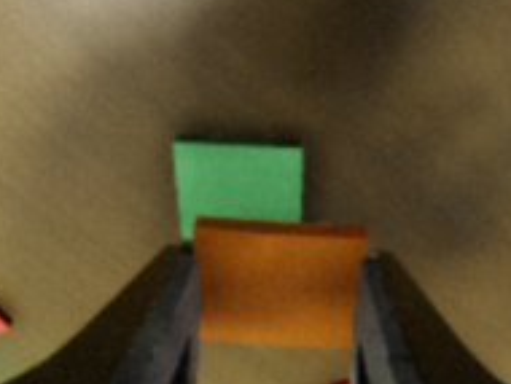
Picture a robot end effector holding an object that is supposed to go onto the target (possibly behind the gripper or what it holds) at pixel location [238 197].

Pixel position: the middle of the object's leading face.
(278, 280)
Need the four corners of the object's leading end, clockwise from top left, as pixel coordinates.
(195, 214), (368, 225), (351, 334), (202, 324)
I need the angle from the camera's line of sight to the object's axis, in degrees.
46.3°
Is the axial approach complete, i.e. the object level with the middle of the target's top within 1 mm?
no
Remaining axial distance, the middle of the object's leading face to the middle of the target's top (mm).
30 mm
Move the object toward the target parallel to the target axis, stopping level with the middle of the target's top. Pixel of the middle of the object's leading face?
(290, 167)
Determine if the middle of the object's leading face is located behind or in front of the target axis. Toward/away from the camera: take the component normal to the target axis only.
in front
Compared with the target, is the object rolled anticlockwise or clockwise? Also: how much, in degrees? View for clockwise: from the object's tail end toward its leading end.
clockwise, 1.4°
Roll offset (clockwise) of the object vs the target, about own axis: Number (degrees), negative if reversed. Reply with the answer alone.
+1.4
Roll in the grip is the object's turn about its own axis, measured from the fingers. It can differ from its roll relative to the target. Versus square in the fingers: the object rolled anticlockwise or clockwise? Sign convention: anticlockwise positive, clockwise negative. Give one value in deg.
0.0
